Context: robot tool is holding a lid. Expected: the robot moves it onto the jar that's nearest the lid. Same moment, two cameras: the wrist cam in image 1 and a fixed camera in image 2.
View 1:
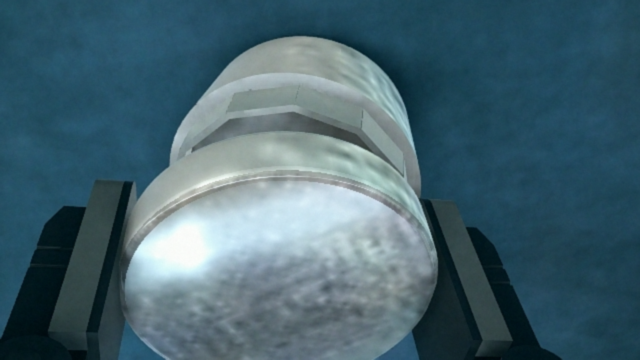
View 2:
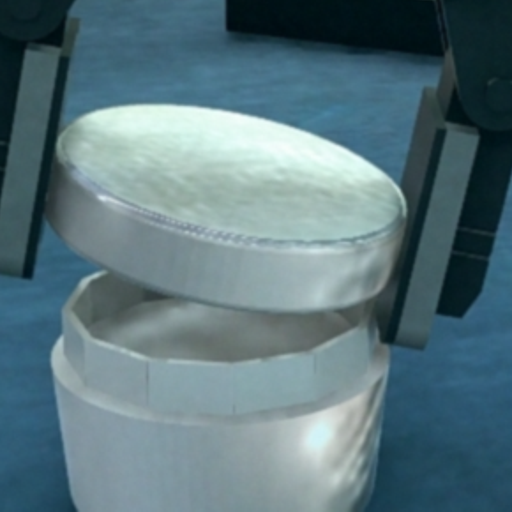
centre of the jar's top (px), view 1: (288, 212)
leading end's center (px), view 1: (278, 250)
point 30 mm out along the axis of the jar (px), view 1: (261, 324)
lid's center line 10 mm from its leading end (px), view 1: (281, 290)
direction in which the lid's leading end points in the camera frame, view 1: [-0.09, -0.63, 0.77]
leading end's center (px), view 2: (219, 236)
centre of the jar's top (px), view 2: (220, 302)
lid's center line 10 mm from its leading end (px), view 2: (231, 178)
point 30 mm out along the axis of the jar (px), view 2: (218, 122)
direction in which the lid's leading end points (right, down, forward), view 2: [-0.21, 0.92, 0.33]
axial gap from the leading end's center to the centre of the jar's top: 11 mm
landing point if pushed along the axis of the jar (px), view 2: (220, 302)
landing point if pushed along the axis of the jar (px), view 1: (287, 213)
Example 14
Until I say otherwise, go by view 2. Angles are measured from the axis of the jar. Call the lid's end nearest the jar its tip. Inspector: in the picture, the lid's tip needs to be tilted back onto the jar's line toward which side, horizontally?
Right
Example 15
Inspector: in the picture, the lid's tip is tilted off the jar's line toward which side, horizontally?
Left
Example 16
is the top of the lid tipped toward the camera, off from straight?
yes
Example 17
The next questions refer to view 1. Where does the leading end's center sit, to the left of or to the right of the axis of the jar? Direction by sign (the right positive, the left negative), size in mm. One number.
0
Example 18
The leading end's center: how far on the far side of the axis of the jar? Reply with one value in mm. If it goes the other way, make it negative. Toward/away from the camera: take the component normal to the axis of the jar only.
0
